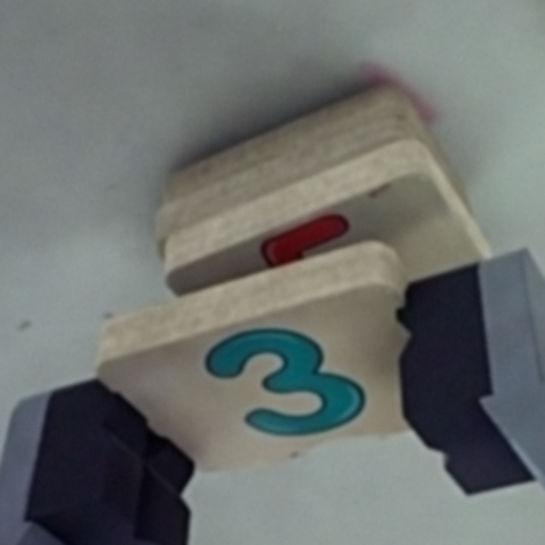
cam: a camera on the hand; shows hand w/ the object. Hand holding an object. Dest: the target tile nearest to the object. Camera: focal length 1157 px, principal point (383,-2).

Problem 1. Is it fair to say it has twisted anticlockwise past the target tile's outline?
No
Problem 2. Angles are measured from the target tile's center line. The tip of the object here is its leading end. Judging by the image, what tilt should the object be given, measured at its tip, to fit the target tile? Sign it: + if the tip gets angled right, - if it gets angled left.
-5°
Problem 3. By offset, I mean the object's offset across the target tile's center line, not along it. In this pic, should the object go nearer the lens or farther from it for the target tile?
Farther
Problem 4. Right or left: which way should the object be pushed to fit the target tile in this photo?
It should be pushed to the right.
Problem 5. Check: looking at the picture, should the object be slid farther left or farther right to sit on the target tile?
Farther right
